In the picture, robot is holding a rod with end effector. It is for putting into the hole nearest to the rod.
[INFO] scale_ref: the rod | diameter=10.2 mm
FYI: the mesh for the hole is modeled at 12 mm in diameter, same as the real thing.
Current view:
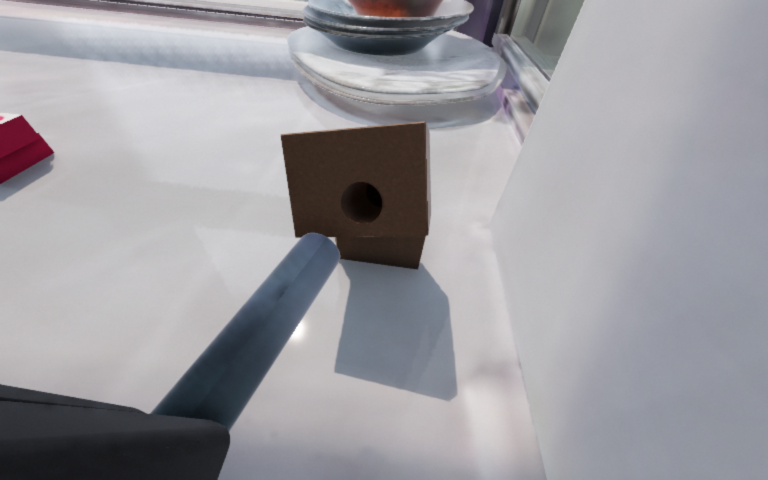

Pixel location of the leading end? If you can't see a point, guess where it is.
(322, 248)
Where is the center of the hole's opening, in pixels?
(361, 203)
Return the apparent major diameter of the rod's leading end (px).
45 px
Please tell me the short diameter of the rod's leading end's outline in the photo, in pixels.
27 px
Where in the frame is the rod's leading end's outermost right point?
(341, 251)
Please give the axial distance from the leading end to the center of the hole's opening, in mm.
18.6 mm
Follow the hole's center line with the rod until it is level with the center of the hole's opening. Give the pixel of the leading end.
(345, 229)
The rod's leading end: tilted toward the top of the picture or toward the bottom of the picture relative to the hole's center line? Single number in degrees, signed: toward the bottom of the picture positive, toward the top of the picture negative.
-24
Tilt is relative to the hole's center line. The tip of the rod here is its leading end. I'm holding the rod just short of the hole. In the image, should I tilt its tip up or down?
Down
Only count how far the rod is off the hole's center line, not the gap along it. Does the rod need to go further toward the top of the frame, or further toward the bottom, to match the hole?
Further toward the top
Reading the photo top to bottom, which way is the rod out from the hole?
Toward the bottom
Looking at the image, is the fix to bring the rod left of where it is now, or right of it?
The fix is to bring it right.
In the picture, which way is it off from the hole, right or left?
left
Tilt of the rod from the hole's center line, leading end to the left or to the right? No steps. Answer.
Right
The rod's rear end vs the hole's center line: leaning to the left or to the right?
Left
